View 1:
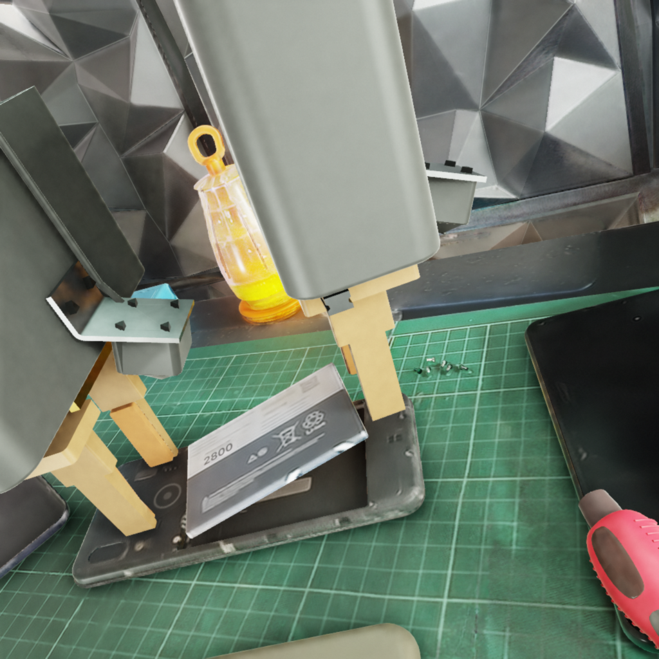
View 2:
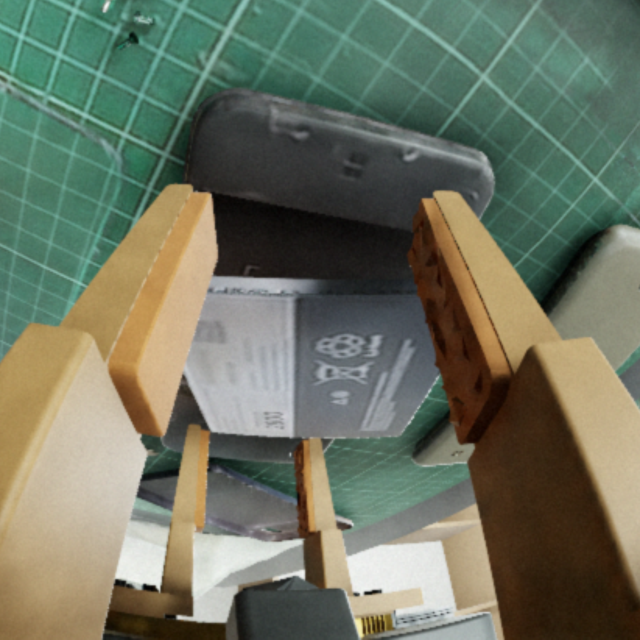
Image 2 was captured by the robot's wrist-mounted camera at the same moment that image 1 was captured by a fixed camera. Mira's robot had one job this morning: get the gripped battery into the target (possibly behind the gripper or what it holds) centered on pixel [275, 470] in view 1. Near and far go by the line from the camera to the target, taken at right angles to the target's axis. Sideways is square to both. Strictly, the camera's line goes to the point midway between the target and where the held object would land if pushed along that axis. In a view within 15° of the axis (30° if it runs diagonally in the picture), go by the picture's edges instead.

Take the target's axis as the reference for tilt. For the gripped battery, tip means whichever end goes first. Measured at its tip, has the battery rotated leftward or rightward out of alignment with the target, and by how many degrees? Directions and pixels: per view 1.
Rightward, 6.5°
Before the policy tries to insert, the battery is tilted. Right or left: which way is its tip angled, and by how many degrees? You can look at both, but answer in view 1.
Right, 6.5 degrees
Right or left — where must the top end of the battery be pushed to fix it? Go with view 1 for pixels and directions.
It must be pushed to the right.
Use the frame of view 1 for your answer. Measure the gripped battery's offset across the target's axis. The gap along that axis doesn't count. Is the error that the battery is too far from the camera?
No
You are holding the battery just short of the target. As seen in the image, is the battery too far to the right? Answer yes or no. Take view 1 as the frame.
Yes
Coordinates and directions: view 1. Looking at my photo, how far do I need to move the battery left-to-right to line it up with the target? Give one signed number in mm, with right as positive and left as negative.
-3.5 mm
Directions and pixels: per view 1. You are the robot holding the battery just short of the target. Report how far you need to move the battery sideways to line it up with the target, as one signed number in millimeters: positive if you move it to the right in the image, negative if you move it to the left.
-3.5 mm
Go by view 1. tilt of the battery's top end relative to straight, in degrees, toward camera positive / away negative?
-6.2°
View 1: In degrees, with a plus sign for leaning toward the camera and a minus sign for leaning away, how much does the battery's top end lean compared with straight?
-6.2°
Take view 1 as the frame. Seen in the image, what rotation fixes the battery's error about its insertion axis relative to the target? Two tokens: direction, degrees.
clockwise 14.2
